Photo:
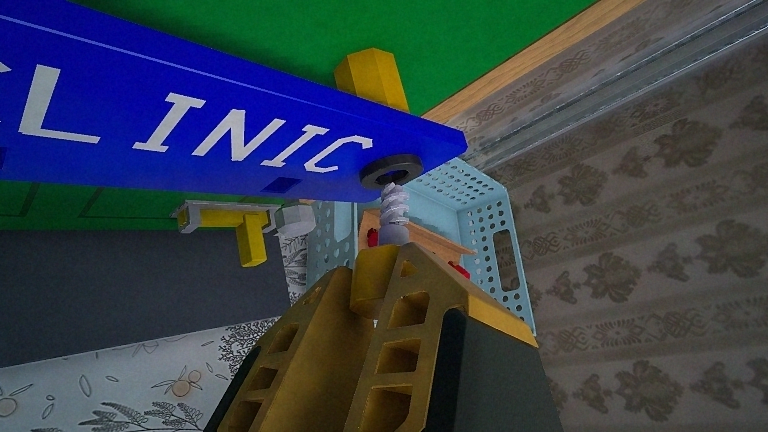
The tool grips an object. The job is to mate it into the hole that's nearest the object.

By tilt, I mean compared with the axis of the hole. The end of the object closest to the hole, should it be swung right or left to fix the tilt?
It should be swung left.
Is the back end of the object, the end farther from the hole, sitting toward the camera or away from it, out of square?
Toward the camera
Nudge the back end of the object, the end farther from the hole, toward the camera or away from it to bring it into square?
Away from it
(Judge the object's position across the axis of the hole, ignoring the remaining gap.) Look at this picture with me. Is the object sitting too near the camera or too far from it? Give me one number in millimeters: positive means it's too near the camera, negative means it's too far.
+3.0 mm
